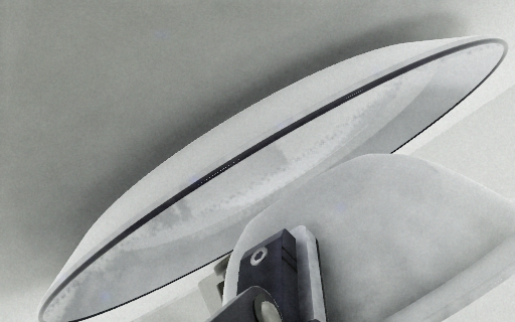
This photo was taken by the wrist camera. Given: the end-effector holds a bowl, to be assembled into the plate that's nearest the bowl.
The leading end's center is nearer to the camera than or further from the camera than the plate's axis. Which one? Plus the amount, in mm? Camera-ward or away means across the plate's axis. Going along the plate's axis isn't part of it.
Unclear from this view: somewhere between 3.0 mm nearer and 11.0 mm further. A closer look or another angle would help.
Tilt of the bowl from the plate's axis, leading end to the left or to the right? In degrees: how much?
right, 1°
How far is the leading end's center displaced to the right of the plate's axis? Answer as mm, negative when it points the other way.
10.7
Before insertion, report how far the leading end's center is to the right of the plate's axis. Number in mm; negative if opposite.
10.7
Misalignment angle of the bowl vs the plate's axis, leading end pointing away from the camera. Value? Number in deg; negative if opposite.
1
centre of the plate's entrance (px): x=283, y=201
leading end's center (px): x=308, y=193
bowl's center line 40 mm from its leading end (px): x=360, y=279
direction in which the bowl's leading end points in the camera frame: [-0.49, -0.84, 0.24]
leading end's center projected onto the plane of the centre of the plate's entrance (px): x=305, y=187
